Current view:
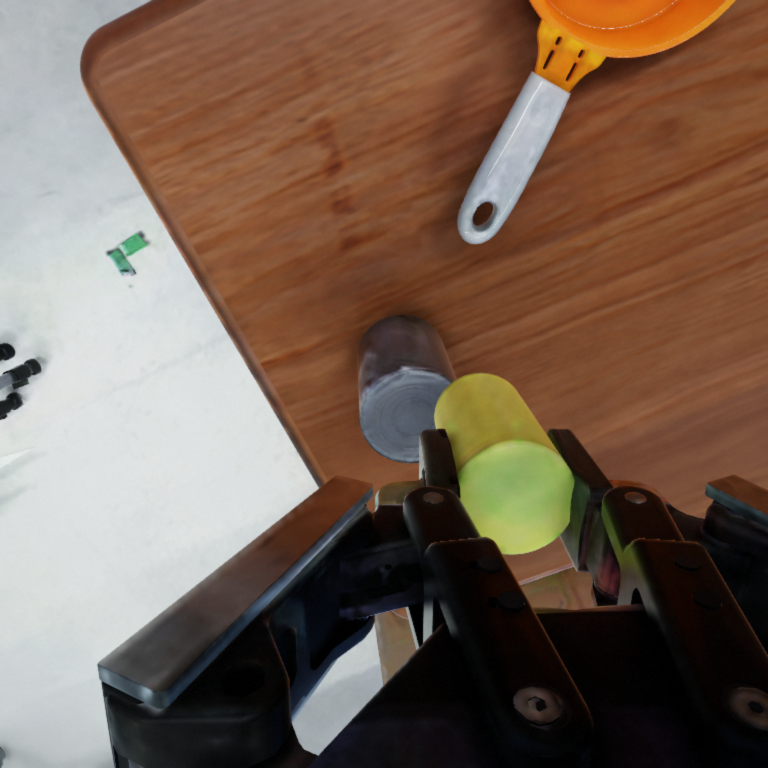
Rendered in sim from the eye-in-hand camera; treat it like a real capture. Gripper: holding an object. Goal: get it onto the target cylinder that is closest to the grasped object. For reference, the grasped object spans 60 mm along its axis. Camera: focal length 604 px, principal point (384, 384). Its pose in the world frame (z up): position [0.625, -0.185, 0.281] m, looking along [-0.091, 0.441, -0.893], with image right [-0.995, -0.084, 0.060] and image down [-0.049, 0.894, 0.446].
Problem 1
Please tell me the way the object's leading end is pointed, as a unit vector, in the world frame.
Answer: [-0.08, 0.16, -0.98]

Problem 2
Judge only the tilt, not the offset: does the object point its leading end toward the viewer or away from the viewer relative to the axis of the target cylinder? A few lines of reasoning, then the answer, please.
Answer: If it were straight, the object would be seen about 32° from end-on
It's seen about 22° from end-on
Its rear end leans 32 - 22 = 10° toward the viewer, so its leading end points away from the viewer
So: Away

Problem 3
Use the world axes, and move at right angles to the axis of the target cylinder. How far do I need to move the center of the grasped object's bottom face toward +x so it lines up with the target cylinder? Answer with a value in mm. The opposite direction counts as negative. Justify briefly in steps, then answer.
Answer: Move to the right ≈ -22.9 mm, along [-0.93, -0.37, 0.00]
Move away from the viewer ≈ 15.4 mm, along [-0.37, 0.93, 0.00]
x: -22.9 × -0.93 + 15.4 × -0.37 = 15.6 mm
So: +15.6

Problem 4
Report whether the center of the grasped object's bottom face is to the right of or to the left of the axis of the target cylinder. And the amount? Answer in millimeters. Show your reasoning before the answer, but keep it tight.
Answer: Leading end at (478, 414), target cylinder at (413, 418)
Gap along the axis ≈ 35.7 mm
Pushed straight on, it lands at (460, 369)
Its miss has a component of 58.5 px to the right
Scale that way ≈ 2.56 px/mm
Offset = 58.5 / 2.56 = 22.9 mm
So: Right, 22.9 mm

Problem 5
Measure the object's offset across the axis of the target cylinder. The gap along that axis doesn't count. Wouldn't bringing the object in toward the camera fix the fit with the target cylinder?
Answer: No

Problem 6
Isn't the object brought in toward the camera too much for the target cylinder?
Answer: Yes

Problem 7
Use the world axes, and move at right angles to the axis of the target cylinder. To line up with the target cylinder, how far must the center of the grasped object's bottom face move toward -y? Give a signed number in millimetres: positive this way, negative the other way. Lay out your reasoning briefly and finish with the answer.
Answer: Move to the right ≈ -22.9 mm, along [-0.93, -0.37, 0.00]
Move away from the viewer ≈ 15.4 mm, along [-0.37, 0.93, 0.00]
y: -22.9 × -0.37 + 15.4 × 0.93 = 22.8 mm
So: -22.8

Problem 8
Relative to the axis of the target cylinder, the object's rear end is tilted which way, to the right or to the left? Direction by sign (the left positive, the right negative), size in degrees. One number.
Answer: +1

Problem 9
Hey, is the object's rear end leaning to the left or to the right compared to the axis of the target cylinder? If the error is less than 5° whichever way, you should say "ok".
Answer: ok
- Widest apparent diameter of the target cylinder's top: 108 px
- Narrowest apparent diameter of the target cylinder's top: 93 px
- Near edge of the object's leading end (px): (467, 373)
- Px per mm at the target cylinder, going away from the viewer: 2.2
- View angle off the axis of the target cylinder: 30°
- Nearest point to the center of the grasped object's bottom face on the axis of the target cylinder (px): (424, 469)
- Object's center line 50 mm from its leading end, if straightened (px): (517, 510)
